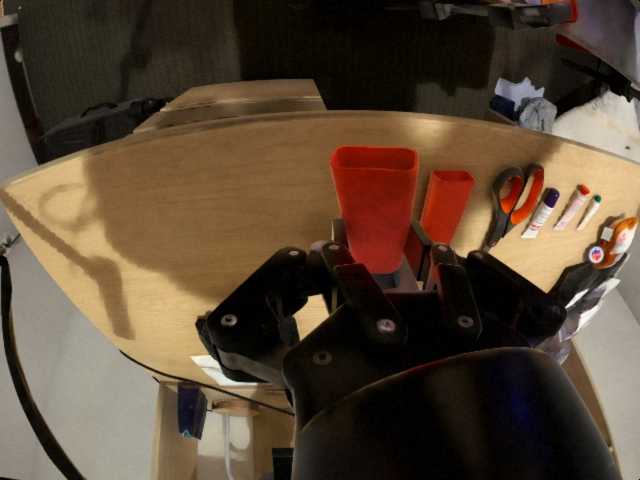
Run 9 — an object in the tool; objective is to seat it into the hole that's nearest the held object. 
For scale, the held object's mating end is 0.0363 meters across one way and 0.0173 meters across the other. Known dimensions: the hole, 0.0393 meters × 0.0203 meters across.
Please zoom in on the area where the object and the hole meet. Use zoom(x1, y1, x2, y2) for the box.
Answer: zoom(300, 150, 490, 340)
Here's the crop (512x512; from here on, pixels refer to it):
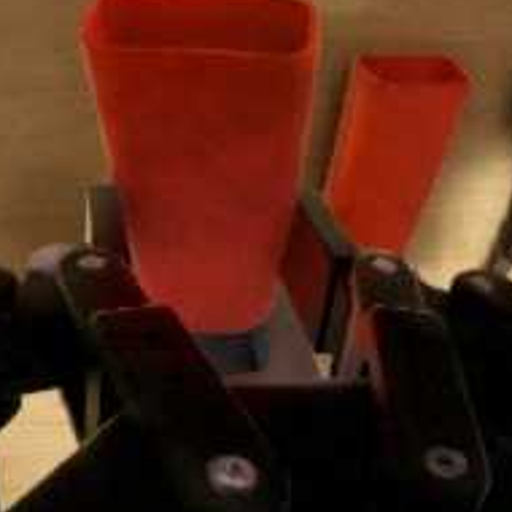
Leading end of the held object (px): [209, 312]
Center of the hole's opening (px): [202, 348]
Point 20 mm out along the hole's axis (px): [209, 314]
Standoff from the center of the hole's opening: 2.7 mm
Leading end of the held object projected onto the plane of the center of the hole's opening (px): [208, 316]
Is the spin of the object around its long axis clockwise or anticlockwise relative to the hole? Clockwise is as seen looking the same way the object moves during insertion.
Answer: Clockwise
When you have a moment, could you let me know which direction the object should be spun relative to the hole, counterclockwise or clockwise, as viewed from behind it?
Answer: Counterclockwise
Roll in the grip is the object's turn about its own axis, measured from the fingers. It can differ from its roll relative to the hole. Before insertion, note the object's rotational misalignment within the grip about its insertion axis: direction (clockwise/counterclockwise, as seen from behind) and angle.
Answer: Clockwise, 11°
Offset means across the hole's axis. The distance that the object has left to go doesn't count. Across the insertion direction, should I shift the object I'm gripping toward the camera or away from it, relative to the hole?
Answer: I should shift it toward the camera.
